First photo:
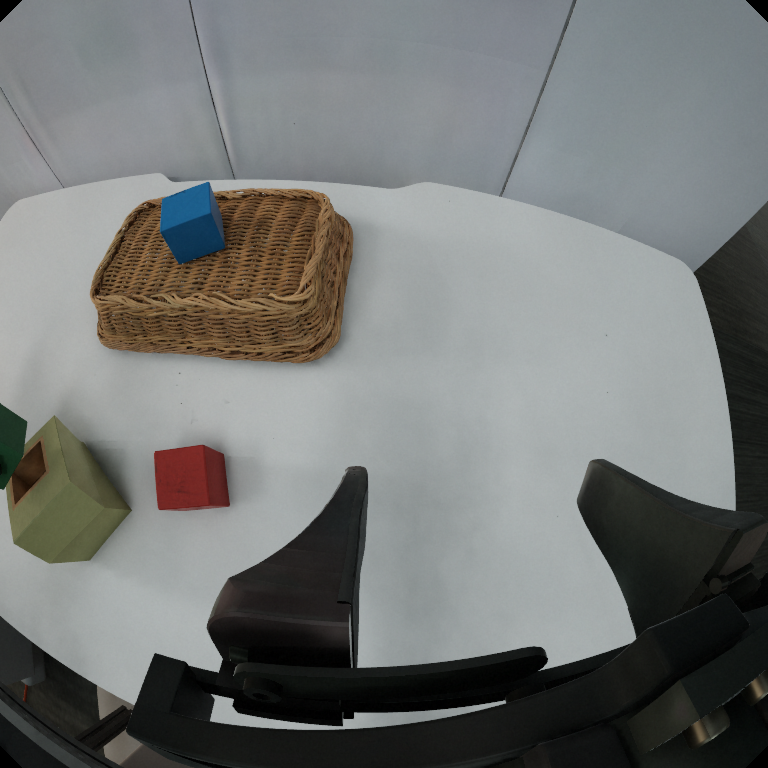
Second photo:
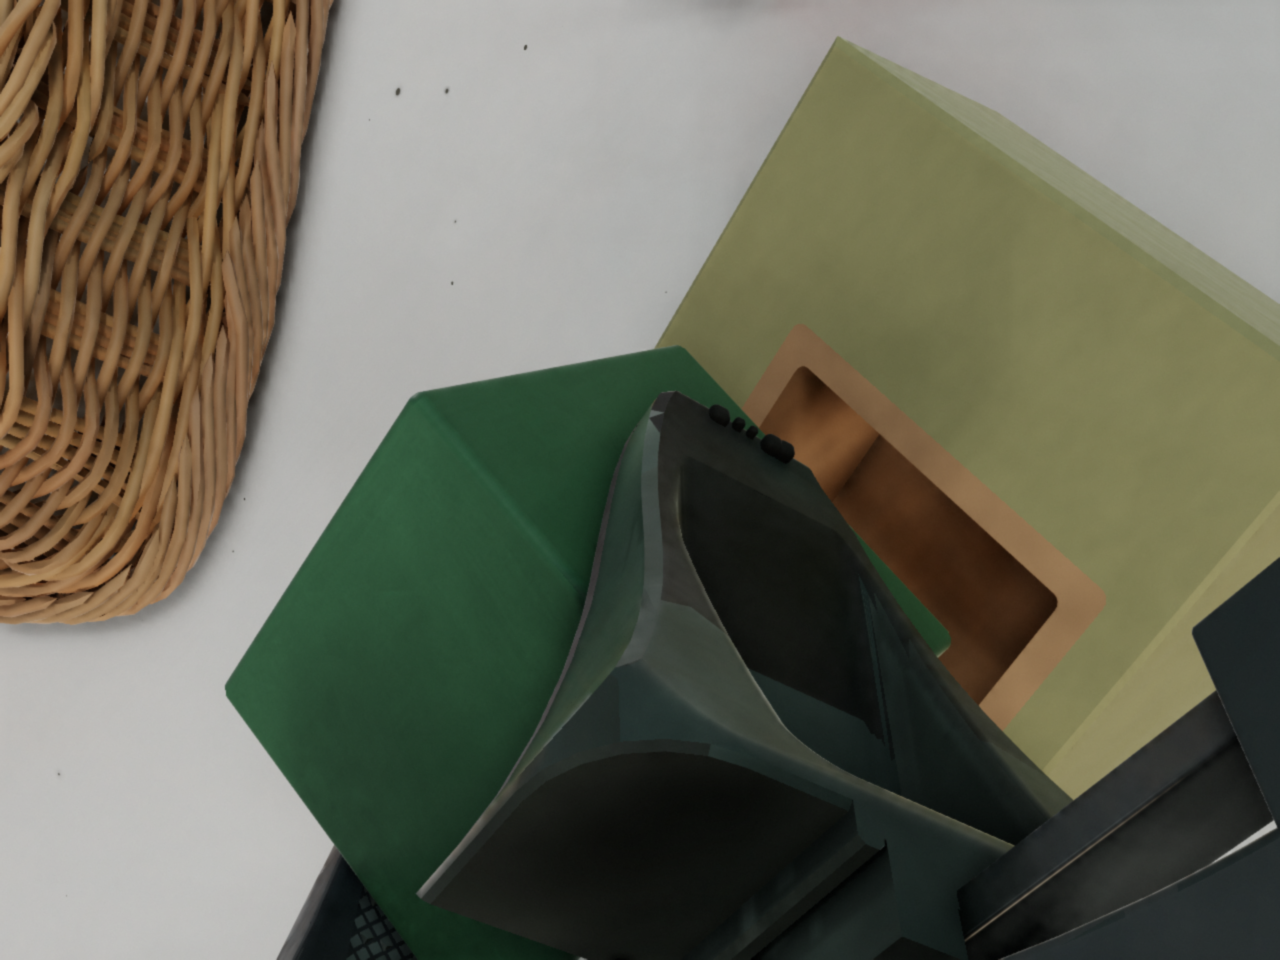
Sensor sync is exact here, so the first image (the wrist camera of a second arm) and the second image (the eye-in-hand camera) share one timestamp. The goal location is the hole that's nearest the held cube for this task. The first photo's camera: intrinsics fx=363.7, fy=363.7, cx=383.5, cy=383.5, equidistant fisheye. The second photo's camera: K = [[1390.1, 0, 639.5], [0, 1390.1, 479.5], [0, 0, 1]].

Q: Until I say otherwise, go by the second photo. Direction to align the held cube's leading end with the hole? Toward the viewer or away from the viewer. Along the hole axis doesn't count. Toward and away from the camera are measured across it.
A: toward
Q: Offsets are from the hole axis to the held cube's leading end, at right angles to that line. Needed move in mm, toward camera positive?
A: 3.8 mm
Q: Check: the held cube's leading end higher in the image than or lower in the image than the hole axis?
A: higher
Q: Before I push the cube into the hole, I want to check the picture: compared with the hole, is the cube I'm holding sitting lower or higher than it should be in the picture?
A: higher
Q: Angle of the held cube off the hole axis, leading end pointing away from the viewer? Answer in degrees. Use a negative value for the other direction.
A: 7.2
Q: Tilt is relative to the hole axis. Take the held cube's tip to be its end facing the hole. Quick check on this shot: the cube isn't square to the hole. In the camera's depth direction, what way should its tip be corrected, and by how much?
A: Toward the camera, 7.2°
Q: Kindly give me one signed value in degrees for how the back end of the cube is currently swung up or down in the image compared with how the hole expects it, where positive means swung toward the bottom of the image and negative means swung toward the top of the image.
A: +13.9°
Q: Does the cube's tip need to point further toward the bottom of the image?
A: Yes
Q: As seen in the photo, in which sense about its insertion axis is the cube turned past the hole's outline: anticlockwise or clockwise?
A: clockwise
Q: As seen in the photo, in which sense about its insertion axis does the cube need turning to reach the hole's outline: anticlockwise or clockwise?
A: anticlockwise
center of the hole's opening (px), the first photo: (27, 471)
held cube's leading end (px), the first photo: (15, 455)
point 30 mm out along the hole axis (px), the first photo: (6, 452)
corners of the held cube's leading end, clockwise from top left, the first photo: (28, 421), (23, 455), (3, 491), (7, 455)
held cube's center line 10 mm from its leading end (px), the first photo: (6, 450)
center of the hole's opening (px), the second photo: (818, 617)
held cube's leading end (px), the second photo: (700, 609)
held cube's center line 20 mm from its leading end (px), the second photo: (611, 654)
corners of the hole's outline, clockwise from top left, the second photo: (802, 360), (1061, 601), (835, 884), (629, 629)
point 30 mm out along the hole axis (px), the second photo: (673, 624)
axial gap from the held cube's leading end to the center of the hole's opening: 20.5 mm
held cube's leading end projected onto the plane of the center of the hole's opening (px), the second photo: (795, 606)
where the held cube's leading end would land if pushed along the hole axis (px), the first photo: (29, 468)
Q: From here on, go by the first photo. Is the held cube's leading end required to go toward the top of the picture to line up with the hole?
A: no
